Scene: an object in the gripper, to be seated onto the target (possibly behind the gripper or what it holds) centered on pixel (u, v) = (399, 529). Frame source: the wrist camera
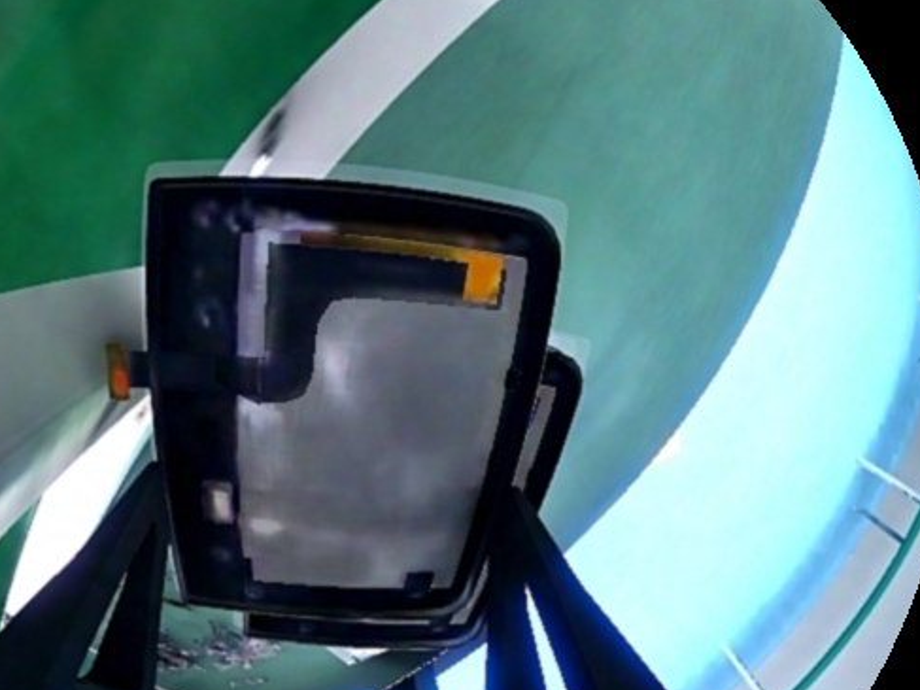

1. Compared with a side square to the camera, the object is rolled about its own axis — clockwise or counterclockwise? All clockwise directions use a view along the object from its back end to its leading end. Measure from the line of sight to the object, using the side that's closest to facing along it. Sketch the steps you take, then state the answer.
Across its leading end, its midline runs from [149, 422] to [523, 448]
Square to the camera, that would run from [151, 438] to [526, 433]
So it's rolled about 5° clockwise
So: clockwise
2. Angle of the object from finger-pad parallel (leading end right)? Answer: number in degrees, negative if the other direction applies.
0
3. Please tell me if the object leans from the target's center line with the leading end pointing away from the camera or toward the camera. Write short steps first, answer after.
Leading end at [339, 439]
10 mm back along its center line: [339, 459]
If it were straight, that would be at [340, 458]
The difference has a component of 1.1 px away from the camera
At about 3.85 px/mm, that's 1.1 / 3.85 = 0.3 mm
Its back end leans asin(0.3 / 10) = 2° that way, so its leading end points toward the camera
So: toward
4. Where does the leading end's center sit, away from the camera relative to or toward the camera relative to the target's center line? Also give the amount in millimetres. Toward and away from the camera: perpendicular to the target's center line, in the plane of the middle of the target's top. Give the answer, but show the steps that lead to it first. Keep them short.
Leading end at [339, 439], target at [399, 529]
Gap along the axis ≈ 5.2 mm
Pushed straight on, it lands at [338, 431]
Its miss has a component of 107.2 px toward the camera
Scale that way ≈ 3.02 px/mm
Offset = 107.2 / 3.02 = 35.5 mm
So: toward, 35.5 mm
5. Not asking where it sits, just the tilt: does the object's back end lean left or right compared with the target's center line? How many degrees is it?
left, 1 degree
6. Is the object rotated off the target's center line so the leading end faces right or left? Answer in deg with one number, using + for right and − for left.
1
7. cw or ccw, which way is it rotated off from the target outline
ccw
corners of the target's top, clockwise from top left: [264, 301], [592, 358], [472, 648], [242, 636]
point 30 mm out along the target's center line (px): [415, 601]
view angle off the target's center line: 39 degrees
